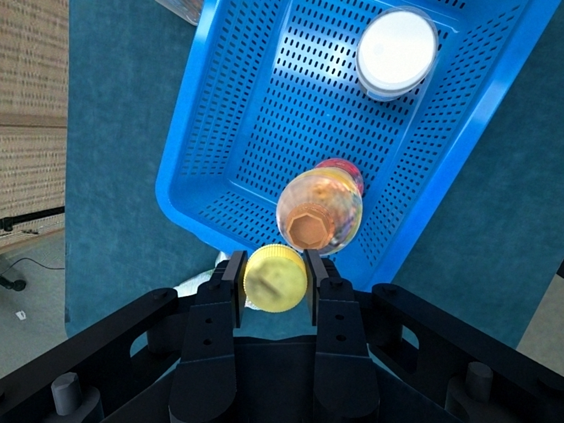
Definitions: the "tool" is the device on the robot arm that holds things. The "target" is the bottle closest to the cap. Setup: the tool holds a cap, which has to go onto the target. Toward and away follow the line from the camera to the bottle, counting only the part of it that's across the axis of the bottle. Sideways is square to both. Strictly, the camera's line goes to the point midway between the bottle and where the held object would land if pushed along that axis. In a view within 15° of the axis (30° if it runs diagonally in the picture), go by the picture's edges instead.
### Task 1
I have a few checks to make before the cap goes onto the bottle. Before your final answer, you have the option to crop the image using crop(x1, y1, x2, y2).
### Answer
crop(230, 180, 360, 310)
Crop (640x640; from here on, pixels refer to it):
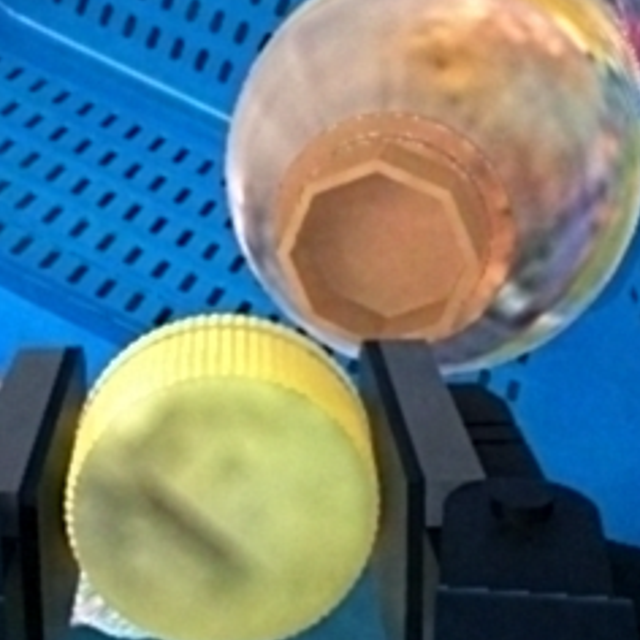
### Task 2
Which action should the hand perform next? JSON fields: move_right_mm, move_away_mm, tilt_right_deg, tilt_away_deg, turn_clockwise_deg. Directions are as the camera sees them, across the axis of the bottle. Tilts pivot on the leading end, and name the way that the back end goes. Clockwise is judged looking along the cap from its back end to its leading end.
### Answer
{"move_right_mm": 3.7, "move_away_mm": -14.0, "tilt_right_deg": -14, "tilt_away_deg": 7, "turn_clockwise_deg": 0}
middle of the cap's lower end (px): (223,453)
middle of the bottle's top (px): (375,259)
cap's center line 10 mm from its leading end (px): (224,498)
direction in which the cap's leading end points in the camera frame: [-0.03, -0.23, 0.97]
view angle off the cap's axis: 25°
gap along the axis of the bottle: 35.9 mm
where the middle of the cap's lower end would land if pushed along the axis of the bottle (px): (297,334)
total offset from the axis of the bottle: 14.5 mm
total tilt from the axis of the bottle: 15°
